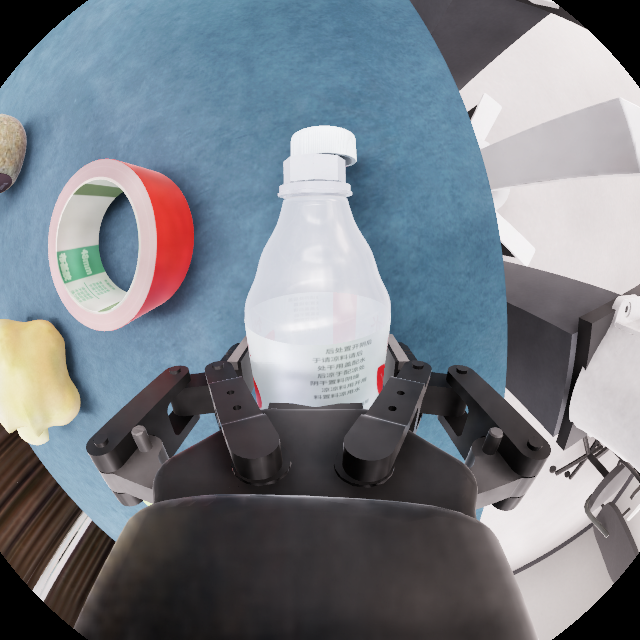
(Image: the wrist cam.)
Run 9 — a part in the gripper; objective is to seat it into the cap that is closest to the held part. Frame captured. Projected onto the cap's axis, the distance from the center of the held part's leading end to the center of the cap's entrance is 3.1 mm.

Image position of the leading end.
(314, 160)
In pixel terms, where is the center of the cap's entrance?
(323, 161)
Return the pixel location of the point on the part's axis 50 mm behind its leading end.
(316, 271)
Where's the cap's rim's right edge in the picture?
(352, 162)
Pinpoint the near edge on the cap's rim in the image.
(324, 153)
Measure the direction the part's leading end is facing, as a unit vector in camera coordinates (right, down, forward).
[-0.02, -0.93, -0.37]
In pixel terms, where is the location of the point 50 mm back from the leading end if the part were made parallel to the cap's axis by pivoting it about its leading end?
(316, 272)
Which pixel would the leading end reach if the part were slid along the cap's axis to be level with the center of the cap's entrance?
(314, 153)
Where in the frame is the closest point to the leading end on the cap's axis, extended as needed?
(323, 167)
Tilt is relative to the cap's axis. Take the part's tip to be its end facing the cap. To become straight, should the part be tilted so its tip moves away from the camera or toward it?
It should be tilted so its tip moves away from the camera.
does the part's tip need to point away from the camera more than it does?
yes
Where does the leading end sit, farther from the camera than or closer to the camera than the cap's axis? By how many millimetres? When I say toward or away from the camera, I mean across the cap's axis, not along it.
closer, 15.0 mm
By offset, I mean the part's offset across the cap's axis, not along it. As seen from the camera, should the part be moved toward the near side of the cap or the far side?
far
